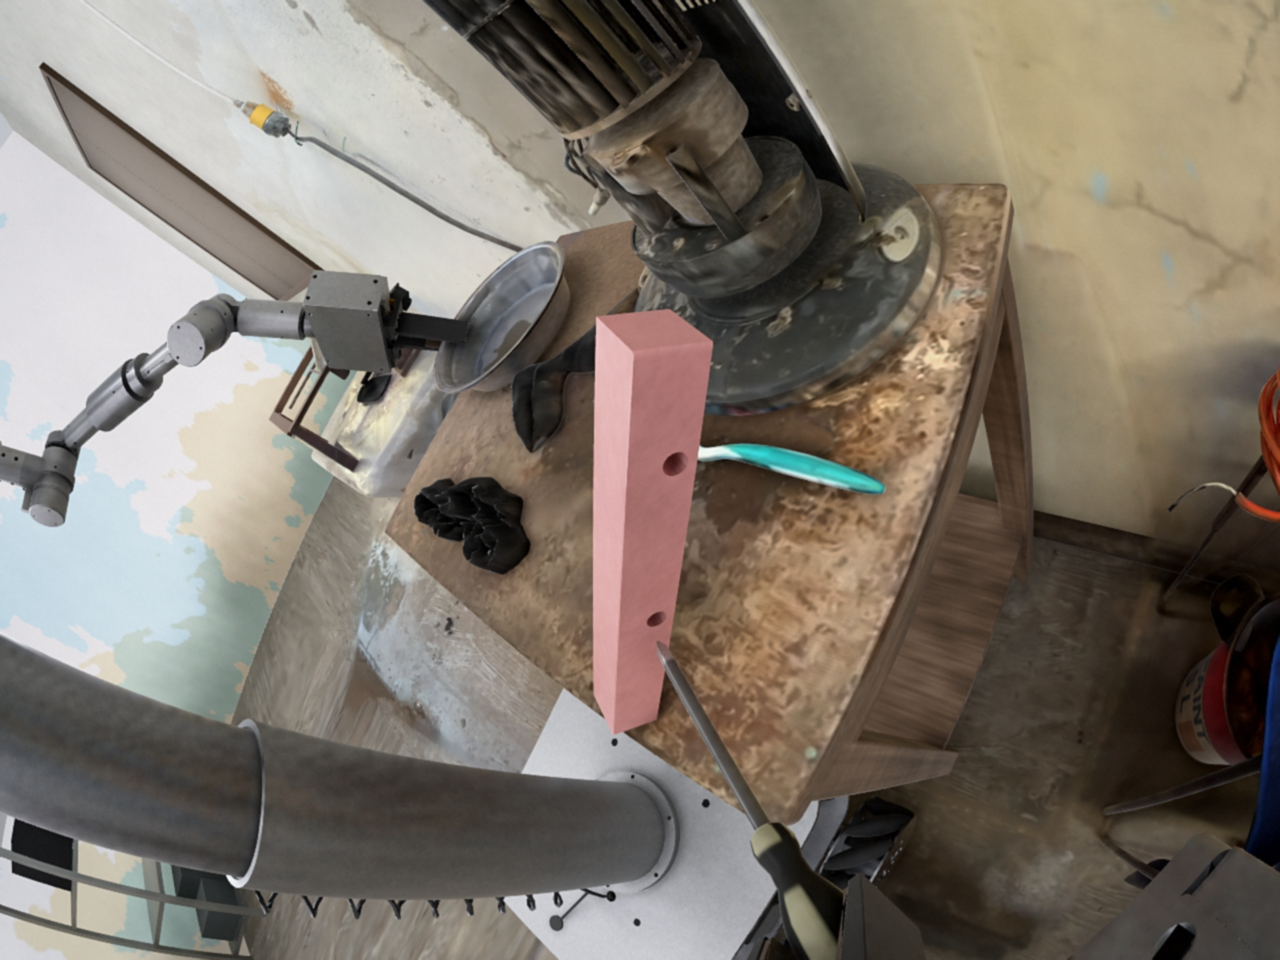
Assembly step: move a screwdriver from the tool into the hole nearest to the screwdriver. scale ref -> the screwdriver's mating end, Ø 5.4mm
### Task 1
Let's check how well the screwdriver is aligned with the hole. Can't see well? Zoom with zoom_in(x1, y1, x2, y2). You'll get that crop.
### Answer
zoom_in(600, 590, 720, 710)
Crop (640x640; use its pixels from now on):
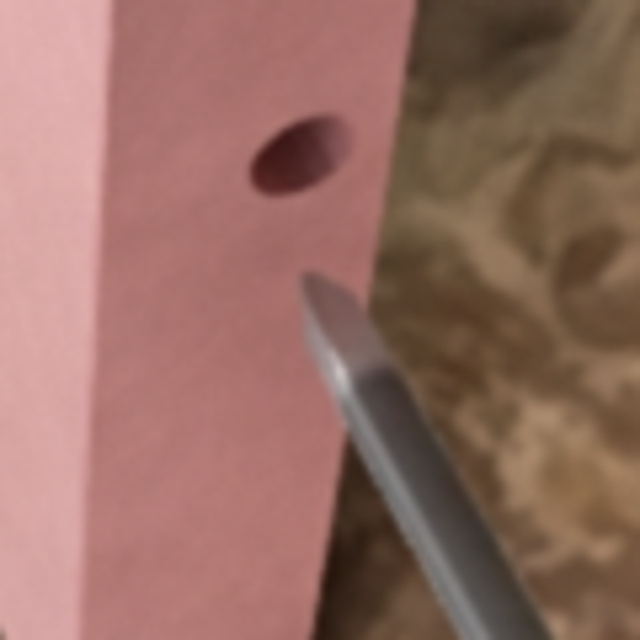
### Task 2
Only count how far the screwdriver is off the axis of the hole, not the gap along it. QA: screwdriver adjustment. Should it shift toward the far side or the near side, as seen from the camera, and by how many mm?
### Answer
Near side, 5 mm
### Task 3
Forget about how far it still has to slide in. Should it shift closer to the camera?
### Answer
Yes
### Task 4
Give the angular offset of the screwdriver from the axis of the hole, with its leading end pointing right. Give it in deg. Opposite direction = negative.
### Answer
1
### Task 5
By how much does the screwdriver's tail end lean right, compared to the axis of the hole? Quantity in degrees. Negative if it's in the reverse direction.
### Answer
-1
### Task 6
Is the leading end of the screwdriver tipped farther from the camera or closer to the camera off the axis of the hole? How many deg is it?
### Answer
Farther, 13°
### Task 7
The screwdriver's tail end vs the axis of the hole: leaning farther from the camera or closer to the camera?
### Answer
Closer
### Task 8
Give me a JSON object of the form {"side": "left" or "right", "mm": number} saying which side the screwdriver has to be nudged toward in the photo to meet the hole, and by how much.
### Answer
{"side": "right", "mm": 4}
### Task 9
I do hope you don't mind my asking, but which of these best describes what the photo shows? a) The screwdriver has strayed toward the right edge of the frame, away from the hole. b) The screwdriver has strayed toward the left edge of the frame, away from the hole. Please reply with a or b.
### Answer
b
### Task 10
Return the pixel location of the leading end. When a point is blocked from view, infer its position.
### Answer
(306, 275)
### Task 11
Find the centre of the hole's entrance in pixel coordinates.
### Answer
(303, 155)
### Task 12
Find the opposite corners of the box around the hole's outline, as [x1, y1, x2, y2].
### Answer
[248, 114, 357, 195]
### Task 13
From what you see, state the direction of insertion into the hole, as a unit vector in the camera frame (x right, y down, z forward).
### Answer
[-0.41, -0.57, 0.71]
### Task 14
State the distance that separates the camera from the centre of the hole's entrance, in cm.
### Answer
22.8 cm
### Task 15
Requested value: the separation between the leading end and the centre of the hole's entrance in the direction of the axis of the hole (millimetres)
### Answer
6 mm
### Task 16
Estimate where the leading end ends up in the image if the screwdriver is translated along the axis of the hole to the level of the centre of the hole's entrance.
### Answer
(271, 215)
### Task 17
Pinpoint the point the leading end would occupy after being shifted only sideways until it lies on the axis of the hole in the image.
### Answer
(338, 215)
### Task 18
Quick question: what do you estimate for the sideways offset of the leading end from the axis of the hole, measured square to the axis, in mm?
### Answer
7 mm
